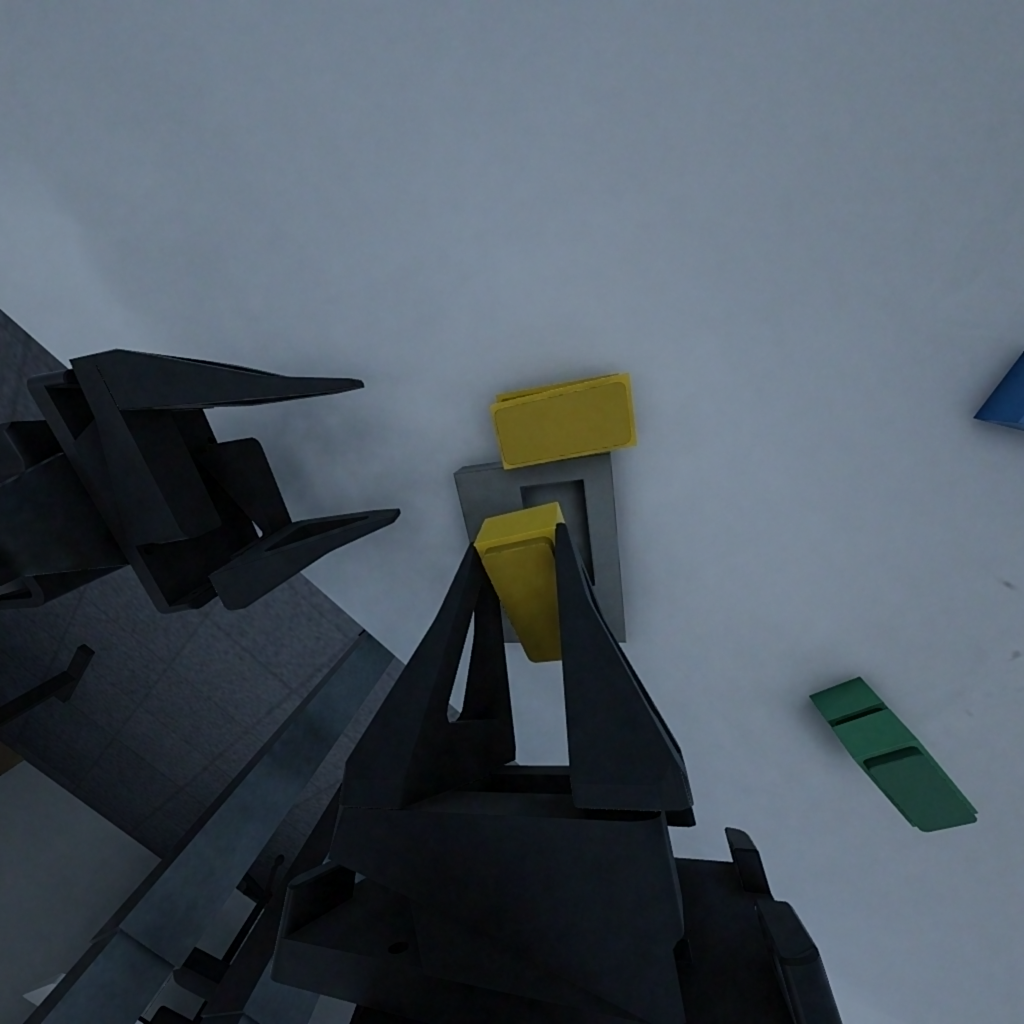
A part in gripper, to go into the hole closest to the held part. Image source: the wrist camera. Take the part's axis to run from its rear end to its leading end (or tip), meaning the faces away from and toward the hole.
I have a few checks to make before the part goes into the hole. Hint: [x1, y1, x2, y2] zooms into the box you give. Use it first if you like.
[350, 420, 690, 760]
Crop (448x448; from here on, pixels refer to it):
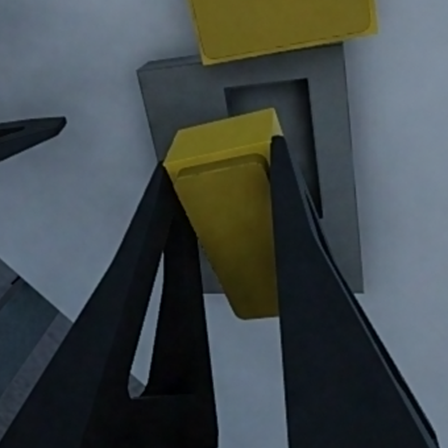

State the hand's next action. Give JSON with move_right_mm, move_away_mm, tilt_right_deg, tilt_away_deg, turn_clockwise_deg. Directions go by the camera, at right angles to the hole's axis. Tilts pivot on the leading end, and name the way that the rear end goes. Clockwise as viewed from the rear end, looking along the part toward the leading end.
{"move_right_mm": 4.1, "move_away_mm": 8.6, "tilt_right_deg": -3, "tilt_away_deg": -8, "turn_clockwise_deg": 8}
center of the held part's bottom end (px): [255, 199]
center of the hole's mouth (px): [274, 155]
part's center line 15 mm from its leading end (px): [251, 229]
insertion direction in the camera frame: [0.20, -0.35, 0.92]
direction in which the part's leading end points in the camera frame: [0.16, -0.49, 0.86]
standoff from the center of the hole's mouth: 56 mm
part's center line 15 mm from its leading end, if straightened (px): [249, 223]
